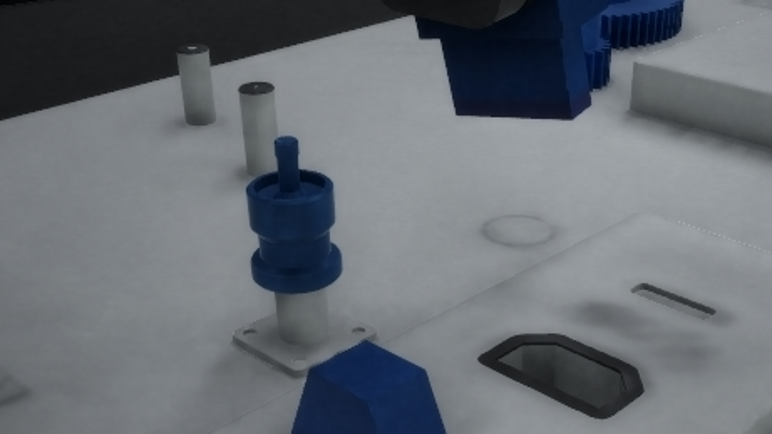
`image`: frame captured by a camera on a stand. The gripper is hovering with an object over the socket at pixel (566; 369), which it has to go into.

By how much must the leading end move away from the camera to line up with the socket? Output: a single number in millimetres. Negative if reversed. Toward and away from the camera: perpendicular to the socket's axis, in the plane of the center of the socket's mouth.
-7.9

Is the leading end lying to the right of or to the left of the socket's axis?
Left

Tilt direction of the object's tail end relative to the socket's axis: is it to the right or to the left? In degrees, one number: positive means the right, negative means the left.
-11

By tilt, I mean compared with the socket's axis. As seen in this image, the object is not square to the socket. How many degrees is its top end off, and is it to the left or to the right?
11 degrees, to the left

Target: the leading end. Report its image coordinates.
[527, 107]

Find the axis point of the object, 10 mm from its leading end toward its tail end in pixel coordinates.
[514, 32]

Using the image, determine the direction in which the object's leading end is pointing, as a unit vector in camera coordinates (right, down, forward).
[0.20, 0.85, 0.49]

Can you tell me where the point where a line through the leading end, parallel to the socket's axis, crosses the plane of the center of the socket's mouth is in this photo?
[518, 338]
